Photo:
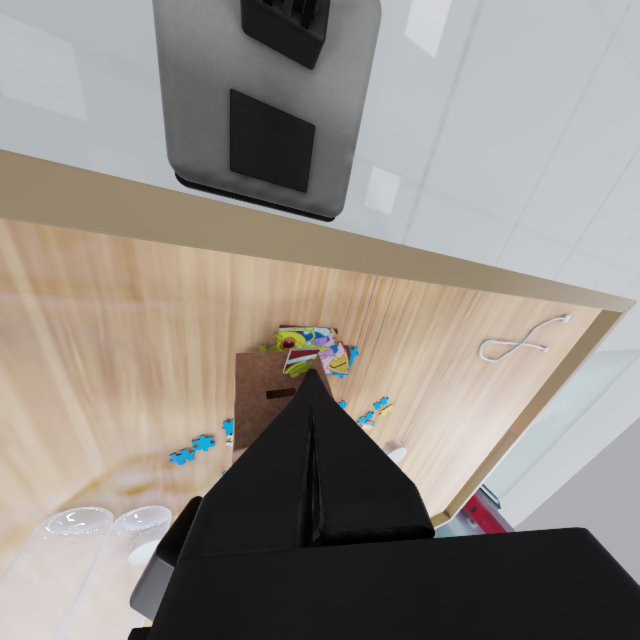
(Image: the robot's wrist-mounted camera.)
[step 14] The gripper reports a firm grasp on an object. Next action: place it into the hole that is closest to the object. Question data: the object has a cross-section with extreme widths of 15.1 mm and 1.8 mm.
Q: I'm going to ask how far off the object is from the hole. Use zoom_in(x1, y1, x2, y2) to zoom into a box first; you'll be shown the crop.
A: zoom_in(240, 340, 340, 440)
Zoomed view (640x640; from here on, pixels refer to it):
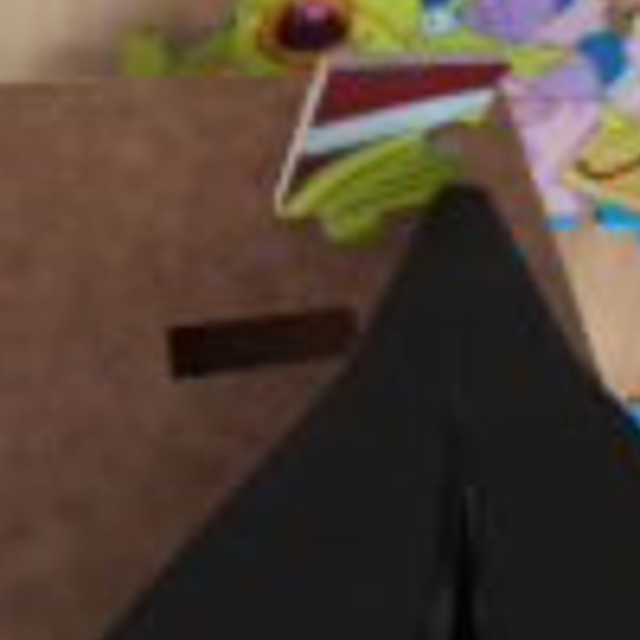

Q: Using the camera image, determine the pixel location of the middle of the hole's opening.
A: (266, 341)

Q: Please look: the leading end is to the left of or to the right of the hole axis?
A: Right

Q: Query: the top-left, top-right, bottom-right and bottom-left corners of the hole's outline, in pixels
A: (166, 328), (352, 305), (362, 354), (171, 380)

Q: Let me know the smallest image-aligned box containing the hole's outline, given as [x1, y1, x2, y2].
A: [166, 305, 362, 380]

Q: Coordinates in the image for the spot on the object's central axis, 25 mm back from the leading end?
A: (419, 57)

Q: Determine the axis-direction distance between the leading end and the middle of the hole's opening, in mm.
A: 17.1 mm

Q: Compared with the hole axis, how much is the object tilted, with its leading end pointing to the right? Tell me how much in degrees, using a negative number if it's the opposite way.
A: 0

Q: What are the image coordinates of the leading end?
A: (347, 231)

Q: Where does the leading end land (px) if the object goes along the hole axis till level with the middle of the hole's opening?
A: (309, 322)

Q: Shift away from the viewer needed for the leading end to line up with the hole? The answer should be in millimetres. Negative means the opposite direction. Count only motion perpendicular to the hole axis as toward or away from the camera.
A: -3.4

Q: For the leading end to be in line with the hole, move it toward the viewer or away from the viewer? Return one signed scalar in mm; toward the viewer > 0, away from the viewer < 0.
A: +3.4
